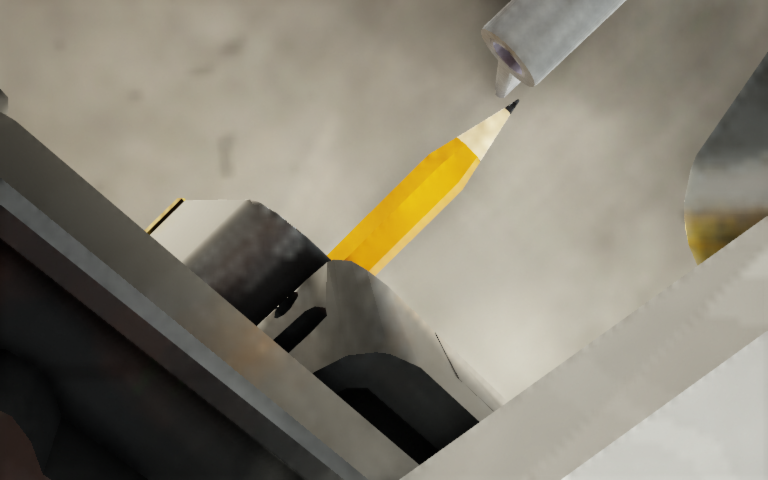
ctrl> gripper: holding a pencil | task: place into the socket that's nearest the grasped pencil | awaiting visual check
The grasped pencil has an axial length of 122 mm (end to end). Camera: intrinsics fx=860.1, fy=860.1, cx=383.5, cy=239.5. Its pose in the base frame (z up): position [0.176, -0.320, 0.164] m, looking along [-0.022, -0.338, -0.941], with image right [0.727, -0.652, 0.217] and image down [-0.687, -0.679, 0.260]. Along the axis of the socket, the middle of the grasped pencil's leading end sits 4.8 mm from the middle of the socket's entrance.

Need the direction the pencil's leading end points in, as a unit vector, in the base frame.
[1.00, 0.03, 0.01]

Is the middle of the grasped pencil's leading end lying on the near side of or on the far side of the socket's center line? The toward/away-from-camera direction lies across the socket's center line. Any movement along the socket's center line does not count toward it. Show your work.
Leading end at (518, 99), socket at (507, 58)
Gap along the axis ≈ 4.8 mm
Pushed straight in, it lands at (541, 78)
Its miss has a component of 10.6 px to the near side
Scale that way ≈ 1.45 px/mm
Offset = 10.6 / 1.45 = 7.3 mm
So: Near side

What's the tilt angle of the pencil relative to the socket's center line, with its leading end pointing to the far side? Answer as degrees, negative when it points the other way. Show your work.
If it were straight, the pencil would be seen about 79° from end-on
It's seen about 79° from end-on
Its rear end leans 79 - 79 = 0°
So: 0

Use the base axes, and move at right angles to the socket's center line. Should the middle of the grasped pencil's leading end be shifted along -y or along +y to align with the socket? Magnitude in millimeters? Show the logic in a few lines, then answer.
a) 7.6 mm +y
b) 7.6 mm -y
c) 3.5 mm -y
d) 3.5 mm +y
Move toward the bottom of the picture ≈ -6.1 mm, along [0.00, -0.95, 0.31]
Move to the far side ≈ 7.3 mm, along [0.00, -0.31, -0.95]
y: -6.1 × -0.95 + 7.3 × -0.31 = 3.5 mm
So: d

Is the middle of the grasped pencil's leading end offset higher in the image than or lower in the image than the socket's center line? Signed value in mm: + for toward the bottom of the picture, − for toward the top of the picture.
6.1

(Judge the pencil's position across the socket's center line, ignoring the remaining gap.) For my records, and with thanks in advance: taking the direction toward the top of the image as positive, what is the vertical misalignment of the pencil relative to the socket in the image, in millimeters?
-6.1 mm

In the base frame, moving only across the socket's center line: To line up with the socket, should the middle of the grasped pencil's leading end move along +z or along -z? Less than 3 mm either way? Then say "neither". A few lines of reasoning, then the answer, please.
Move toward the bottom of the picture ≈ -6.1 mm, along [0.00, -0.95, 0.31]
Move to the far side ≈ 7.3 mm, along [0.00, -0.31, -0.95]
z: -6.1 × 0.31 + 7.3 × -0.95 = -8.8 mm
So: -z

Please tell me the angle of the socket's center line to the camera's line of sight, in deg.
77°

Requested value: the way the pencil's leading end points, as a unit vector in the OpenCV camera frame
[0.71, -0.70, -0.04]

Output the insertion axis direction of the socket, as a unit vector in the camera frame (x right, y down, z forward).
[0.73, -0.69, -0.02]

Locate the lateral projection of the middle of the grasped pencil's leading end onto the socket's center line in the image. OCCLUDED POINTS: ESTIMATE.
(486, 78)
